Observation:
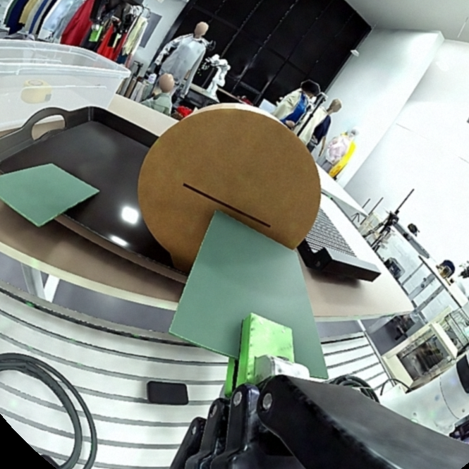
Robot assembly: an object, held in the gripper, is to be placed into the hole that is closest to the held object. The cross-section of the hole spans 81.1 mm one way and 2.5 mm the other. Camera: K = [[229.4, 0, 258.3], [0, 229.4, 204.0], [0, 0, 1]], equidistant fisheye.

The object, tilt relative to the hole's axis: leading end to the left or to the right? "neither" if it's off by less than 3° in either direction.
Right
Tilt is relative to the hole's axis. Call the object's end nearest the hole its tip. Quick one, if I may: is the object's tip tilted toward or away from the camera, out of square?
Away
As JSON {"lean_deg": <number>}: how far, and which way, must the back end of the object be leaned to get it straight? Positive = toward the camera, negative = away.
{"lean_deg": -9}
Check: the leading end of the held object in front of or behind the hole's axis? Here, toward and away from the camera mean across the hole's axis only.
Behind
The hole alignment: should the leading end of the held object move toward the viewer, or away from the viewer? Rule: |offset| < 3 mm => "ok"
Toward
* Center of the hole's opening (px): x=228, y=206
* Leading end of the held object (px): x=258, y=232
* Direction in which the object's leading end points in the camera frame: [-0.01, -0.36, 0.93]
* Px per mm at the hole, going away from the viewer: 1.1
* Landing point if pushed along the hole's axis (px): x=257, y=228
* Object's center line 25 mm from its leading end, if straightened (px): x=261, y=252
